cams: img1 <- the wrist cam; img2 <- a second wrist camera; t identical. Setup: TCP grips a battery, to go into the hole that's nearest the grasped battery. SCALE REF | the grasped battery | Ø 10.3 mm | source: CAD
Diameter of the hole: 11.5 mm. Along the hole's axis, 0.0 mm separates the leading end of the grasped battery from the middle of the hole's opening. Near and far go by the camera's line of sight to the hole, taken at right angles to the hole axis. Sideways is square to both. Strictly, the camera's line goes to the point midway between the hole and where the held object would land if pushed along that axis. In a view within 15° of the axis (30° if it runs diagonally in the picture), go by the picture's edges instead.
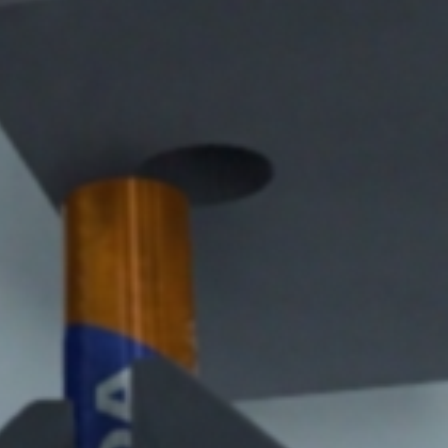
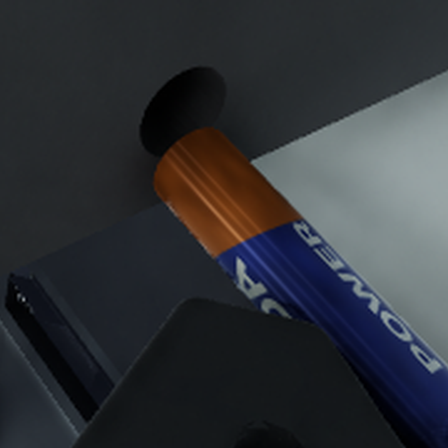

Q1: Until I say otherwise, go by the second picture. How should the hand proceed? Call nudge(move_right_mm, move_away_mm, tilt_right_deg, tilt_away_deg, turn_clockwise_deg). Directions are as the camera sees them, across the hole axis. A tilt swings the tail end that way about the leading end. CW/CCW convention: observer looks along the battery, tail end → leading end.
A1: nudge(3.4, -5.6, 1, 0, 0)
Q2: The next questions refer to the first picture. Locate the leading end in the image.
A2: (124, 190)
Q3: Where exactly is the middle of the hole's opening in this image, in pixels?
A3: (202, 176)
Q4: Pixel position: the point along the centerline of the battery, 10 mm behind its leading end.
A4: (128, 306)
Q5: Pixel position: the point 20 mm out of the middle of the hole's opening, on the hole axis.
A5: (221, 421)
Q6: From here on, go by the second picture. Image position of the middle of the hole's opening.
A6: (184, 113)
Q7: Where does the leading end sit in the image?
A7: (183, 156)
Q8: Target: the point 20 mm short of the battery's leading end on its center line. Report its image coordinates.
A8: (291, 274)
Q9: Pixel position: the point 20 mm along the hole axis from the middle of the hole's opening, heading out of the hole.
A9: (302, 235)
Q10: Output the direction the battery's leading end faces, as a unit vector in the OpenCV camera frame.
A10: [-0.61, -0.71, 0.35]
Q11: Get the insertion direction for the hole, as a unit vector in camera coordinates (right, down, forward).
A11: [-0.61, -0.71, 0.36]
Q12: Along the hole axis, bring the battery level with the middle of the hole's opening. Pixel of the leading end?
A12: (182, 156)
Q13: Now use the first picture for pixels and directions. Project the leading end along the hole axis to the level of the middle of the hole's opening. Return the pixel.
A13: (124, 189)
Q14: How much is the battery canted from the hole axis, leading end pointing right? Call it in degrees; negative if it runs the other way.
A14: 0.7
